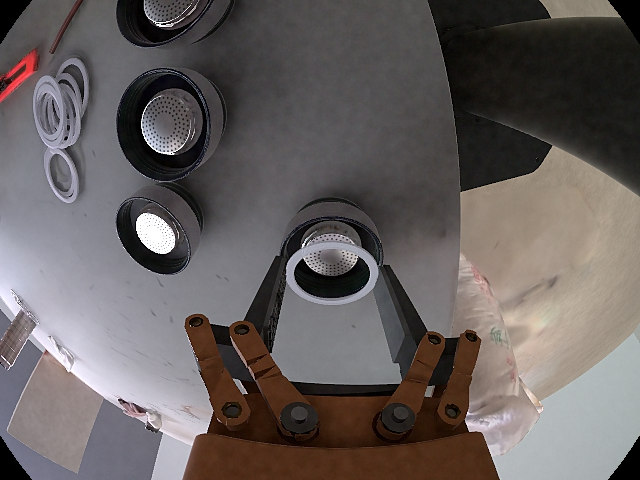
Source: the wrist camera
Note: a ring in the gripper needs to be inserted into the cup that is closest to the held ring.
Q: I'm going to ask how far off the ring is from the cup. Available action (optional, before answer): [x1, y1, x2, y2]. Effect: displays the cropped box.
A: [260, 180, 430, 350]
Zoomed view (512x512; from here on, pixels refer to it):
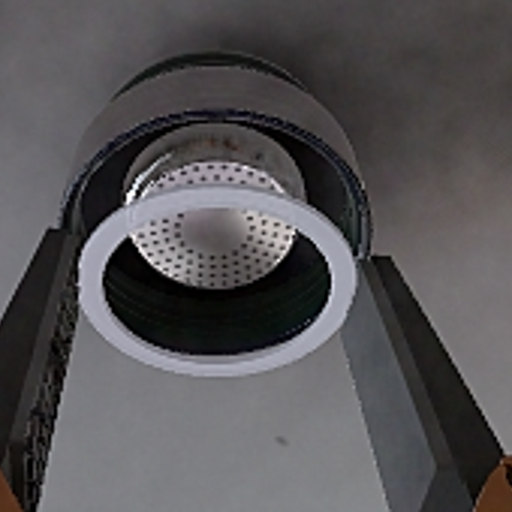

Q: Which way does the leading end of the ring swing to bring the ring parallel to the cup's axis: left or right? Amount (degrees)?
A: Left, 1°

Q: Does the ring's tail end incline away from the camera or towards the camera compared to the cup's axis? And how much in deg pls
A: Away, 5°

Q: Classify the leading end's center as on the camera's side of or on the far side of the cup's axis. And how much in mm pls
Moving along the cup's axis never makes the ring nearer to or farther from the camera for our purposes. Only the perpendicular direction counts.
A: Far side, 4.7 mm

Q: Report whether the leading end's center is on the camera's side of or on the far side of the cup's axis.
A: Far side

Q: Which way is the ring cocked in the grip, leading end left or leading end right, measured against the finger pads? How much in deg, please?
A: Can't tell exactly from this view: somewhere between 62° left and 12° right. A closer look or another angle would help.
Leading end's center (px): (216, 288)
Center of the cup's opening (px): (215, 248)
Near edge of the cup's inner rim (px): (210, 116)
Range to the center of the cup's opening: 16.7 cm
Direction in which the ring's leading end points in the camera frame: [0.03, -0.64, 0.77]
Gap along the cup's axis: 7.3 mm
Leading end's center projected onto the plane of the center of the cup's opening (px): (216, 265)
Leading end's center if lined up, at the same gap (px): (215, 271)
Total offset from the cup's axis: 4.8 mm
